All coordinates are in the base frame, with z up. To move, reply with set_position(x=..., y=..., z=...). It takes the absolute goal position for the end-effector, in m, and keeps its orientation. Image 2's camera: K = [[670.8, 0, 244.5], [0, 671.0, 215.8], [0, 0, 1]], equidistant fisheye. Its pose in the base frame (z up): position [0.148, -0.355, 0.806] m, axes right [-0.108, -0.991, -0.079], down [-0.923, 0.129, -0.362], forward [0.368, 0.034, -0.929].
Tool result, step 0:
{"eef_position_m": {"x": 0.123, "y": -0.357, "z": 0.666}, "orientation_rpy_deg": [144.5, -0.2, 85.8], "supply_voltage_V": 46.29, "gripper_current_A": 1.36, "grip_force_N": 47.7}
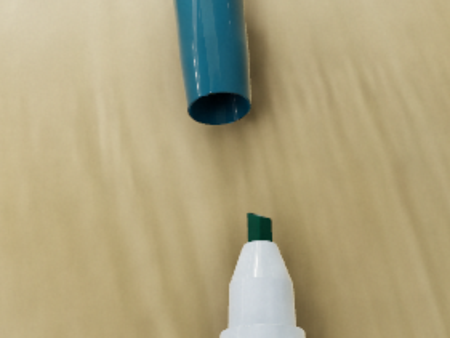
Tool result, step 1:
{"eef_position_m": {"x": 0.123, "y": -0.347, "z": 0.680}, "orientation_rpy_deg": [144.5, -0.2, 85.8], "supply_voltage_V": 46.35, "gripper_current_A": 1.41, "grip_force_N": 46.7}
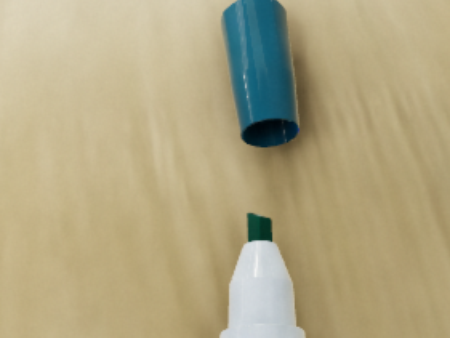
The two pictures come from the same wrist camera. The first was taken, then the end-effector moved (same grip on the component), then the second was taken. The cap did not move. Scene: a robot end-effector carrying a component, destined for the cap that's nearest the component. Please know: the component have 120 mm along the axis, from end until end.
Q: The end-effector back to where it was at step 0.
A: set_position(x=0.123, y=-0.357, z=0.666)
